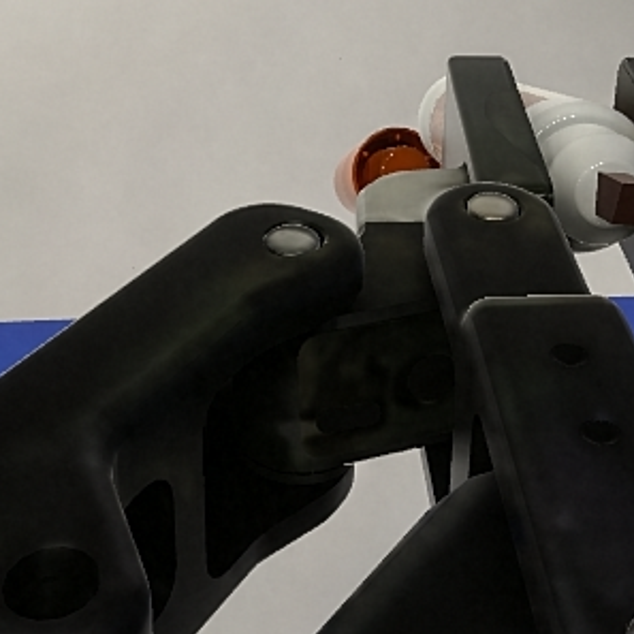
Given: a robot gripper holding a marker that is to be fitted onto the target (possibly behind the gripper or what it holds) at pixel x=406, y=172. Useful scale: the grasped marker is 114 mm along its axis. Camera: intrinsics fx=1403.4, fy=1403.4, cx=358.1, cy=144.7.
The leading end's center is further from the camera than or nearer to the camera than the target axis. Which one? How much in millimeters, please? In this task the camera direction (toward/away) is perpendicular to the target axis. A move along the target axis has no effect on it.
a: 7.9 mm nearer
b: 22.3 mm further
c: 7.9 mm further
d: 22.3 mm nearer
c
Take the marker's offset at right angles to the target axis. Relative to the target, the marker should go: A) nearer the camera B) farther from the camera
A
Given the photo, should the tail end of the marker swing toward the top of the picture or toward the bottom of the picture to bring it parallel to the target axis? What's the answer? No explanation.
Up
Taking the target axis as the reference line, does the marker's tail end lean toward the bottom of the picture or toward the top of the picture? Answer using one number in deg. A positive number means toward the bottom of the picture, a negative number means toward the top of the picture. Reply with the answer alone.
7
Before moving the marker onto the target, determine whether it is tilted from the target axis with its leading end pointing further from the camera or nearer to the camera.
Further
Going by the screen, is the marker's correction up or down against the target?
The correction is down on the screen.
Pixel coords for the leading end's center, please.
(467, 120)
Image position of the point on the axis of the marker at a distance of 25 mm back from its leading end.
(489, 132)
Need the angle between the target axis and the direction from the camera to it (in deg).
16
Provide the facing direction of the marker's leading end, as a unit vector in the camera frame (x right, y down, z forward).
[-0.06, -0.09, 0.99]
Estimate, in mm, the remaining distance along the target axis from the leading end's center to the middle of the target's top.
19.0 mm
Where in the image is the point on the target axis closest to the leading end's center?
(435, 164)
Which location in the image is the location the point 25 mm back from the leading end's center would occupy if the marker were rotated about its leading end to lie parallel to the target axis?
(515, 104)
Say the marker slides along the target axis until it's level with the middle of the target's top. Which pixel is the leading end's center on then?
(435, 131)
